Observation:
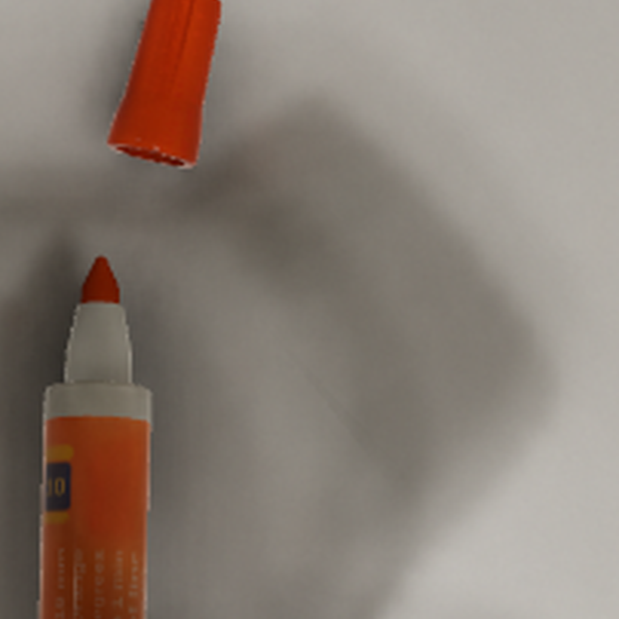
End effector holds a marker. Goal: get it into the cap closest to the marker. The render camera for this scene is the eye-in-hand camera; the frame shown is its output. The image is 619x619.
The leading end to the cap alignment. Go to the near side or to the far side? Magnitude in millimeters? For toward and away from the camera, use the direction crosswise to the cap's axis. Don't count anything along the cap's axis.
Can't tell exactly from this view: probably between 2.0 mm to the near side and 14.0 mm to the far side. A closer look or another angle would help.

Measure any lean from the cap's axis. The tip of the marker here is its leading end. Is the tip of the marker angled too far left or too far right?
Too far left

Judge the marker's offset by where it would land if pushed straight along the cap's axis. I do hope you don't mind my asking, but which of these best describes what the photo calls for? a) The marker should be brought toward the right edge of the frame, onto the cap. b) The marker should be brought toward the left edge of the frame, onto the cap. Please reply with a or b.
a

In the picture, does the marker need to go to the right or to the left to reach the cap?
It needs to go to the right.

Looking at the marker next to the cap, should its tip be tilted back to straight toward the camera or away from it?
Its tip should be tilted back toward the camera.

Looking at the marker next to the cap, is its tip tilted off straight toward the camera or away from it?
Its tip is tilted off away from the camera.
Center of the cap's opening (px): (150, 156)
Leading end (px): (101, 255)
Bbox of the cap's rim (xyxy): [116, 146, 184, 165]
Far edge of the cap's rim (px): (149, 160)
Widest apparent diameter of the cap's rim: 69 px
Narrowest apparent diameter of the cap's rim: 9 px
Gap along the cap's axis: 17.6 mm
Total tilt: 18.9°
